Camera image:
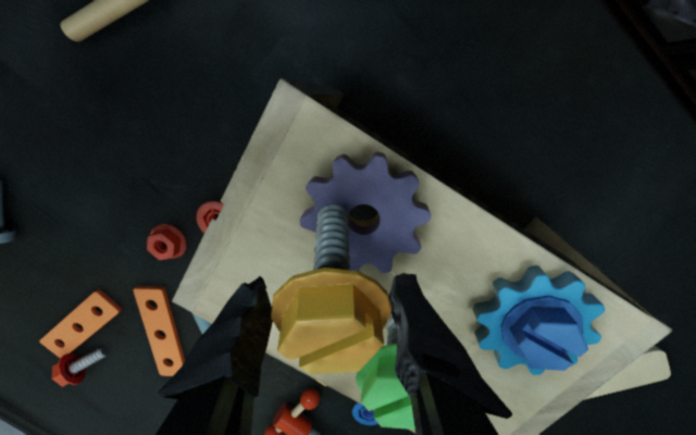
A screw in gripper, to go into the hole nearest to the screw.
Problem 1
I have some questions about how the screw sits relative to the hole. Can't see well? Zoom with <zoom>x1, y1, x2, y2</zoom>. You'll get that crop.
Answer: <zoom>250, 120, 420, 290</zoom>
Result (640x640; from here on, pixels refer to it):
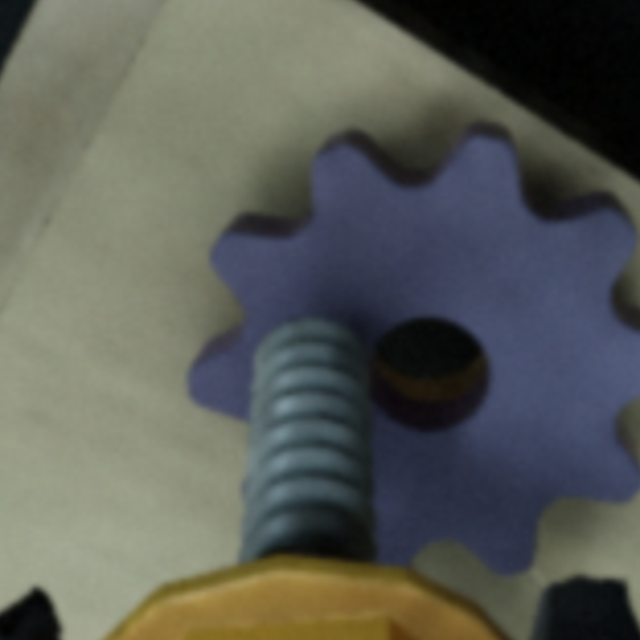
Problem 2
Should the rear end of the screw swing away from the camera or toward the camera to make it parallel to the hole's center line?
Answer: Toward
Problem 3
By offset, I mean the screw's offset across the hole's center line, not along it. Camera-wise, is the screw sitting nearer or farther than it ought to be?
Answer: nearer
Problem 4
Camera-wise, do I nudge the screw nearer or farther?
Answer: farther
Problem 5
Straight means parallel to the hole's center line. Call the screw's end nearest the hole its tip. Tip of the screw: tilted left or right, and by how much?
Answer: Left by 10°
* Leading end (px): (316, 353)
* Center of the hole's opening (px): (428, 375)
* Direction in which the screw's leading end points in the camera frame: [-0.03, -0.60, 0.80]
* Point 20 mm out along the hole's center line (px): (417, 451)
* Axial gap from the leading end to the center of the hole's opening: 4.9 mm
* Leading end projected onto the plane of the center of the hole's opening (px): (322, 337)
